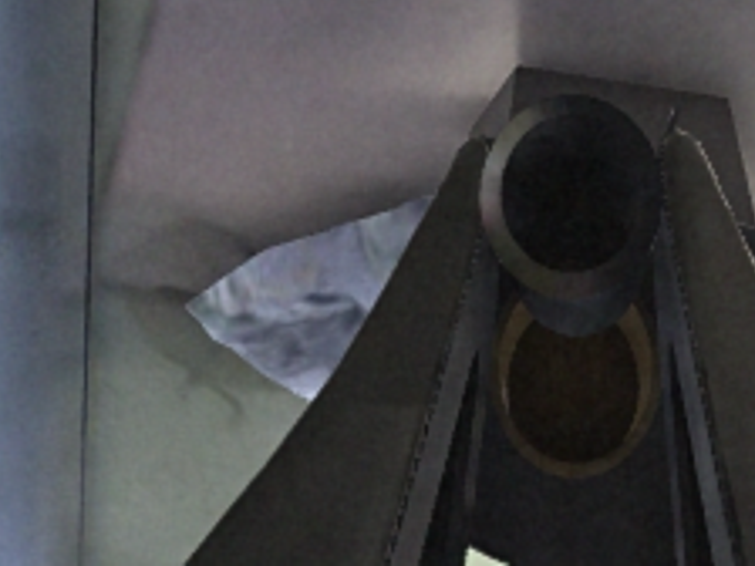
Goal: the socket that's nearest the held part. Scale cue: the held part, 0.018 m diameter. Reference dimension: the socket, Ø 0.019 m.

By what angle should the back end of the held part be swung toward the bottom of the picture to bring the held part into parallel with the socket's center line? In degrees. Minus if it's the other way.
-3

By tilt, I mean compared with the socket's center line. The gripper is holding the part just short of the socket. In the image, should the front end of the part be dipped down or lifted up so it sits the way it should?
down

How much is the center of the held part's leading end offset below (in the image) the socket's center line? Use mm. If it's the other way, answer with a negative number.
-11.3

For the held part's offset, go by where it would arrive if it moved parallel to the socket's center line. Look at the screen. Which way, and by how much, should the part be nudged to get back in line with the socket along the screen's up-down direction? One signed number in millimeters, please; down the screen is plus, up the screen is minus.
+11.3 mm

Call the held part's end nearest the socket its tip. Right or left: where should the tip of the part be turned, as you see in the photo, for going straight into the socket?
left

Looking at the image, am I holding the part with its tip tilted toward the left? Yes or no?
No

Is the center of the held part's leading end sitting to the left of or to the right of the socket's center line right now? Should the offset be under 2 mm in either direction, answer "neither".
neither

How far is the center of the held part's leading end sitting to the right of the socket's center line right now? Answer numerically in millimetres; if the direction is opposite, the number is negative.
0.2

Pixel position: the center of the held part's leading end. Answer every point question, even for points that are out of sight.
x=577, y=252

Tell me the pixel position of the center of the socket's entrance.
x=575, y=360

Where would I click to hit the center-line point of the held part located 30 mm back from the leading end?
x=572, y=200

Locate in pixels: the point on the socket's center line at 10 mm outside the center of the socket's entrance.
x=576, y=348

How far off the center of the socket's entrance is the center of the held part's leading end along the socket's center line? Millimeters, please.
Unclear when looking along the axis: probably 0 to 12 mm. A look from the side would help.

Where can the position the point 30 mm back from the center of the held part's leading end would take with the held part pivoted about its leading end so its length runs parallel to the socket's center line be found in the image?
x=582, y=183

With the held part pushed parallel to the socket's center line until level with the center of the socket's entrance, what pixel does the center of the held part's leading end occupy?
x=577, y=255

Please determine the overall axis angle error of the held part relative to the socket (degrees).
4 deg
